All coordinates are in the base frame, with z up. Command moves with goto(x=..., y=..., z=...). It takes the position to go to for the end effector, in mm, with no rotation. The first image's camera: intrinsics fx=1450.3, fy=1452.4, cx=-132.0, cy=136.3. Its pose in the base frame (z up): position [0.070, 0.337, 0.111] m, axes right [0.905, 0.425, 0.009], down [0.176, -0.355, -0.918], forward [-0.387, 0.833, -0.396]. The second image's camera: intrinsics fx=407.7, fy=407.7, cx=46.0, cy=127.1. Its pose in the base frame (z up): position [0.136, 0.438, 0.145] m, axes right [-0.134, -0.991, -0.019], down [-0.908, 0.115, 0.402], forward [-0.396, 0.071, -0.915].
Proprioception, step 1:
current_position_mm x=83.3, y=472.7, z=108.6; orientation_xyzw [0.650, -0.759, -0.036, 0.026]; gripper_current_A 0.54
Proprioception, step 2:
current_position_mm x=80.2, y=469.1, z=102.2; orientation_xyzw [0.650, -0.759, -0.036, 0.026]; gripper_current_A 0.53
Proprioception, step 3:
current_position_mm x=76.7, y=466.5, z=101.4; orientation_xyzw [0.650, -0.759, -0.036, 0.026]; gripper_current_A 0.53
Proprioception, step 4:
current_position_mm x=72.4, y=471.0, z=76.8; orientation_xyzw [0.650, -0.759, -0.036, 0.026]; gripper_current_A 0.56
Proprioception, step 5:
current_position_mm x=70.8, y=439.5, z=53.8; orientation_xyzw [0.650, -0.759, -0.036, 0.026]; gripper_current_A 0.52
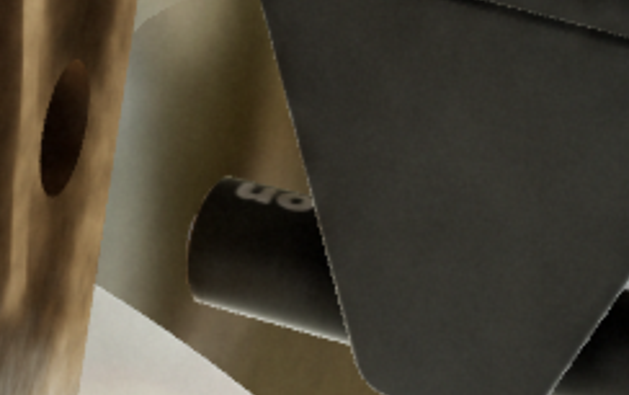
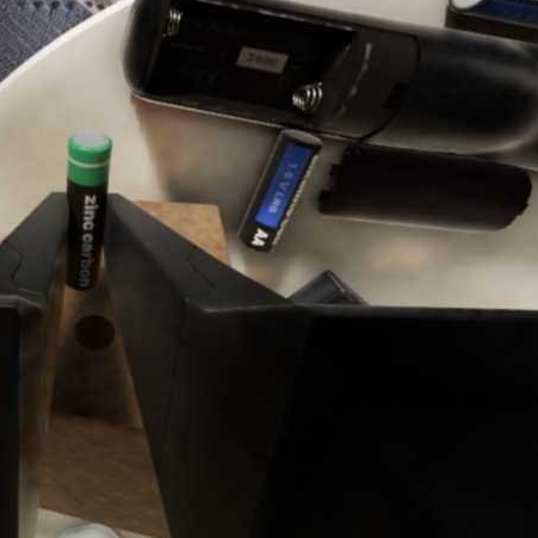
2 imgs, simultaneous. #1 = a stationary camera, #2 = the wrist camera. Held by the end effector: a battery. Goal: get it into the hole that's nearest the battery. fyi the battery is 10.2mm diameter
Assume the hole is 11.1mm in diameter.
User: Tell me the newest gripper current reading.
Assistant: 0.52 A
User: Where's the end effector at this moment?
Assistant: x=70.8, y=439.5, z=53.8
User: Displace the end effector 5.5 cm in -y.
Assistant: goto(x=70.8, y=384.5, z=53.8)
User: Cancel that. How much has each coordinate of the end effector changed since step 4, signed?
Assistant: x=-1.6, y=-31.5, z=-23.0
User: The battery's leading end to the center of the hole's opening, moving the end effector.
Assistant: goto(x=60.1, y=437.3, z=61.8)
